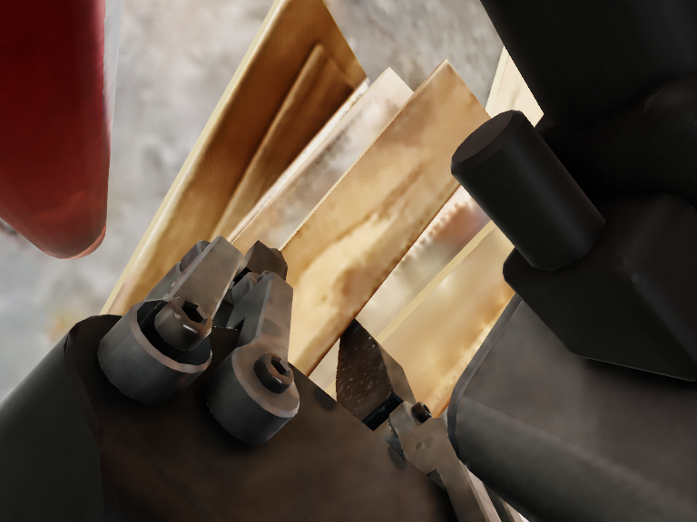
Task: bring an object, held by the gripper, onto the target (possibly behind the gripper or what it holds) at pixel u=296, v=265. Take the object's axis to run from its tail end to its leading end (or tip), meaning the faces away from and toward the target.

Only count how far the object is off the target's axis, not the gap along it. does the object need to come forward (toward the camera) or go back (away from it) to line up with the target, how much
forward, 22.5 mm

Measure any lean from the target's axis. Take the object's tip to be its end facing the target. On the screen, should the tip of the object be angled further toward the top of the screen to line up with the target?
Yes

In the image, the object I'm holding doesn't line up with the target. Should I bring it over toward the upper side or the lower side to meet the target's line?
lower

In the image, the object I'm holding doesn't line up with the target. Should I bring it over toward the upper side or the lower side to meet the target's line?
lower

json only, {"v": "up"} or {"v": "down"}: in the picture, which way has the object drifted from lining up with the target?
{"v": "up"}
